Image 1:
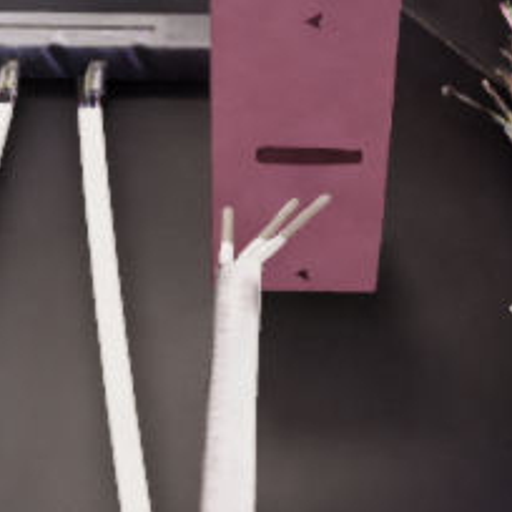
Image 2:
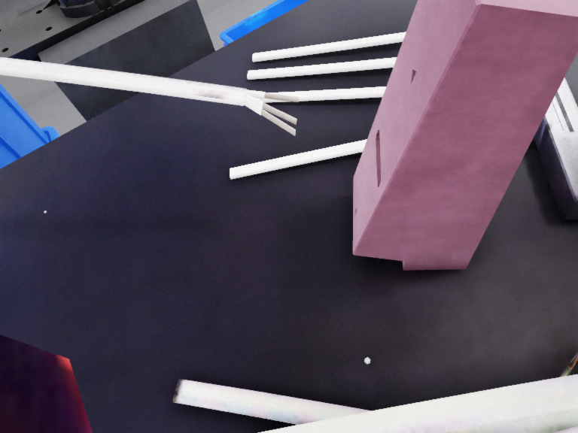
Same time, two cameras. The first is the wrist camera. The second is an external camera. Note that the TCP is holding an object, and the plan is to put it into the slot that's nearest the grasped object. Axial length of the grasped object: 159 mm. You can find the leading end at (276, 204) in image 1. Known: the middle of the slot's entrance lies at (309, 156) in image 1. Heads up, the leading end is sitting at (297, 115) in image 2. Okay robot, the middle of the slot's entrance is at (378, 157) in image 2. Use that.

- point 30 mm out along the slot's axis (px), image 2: (295, 147)
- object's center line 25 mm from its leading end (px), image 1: (278, 277)
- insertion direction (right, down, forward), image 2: [0.99, 0.12, 0.02]
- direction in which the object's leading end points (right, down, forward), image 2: [0.99, 0.11, 0.02]
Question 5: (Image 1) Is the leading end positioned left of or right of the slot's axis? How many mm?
7.5 mm left
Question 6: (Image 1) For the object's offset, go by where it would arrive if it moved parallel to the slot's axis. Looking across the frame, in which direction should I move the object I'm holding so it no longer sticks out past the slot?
To the right.
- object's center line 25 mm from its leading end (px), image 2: (226, 107)
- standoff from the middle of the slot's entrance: 31.0 mm
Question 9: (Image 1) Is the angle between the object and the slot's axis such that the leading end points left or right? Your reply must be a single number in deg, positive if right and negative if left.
-1
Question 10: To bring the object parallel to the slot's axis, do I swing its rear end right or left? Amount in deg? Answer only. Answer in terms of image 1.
1° left
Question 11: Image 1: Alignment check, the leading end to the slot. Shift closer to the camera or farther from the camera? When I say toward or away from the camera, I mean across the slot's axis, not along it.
farther
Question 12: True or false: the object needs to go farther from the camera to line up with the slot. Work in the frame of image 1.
True
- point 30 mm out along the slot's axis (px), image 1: (312, 231)
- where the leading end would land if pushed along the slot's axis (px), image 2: (383, 126)
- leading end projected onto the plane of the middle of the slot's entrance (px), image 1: (277, 128)
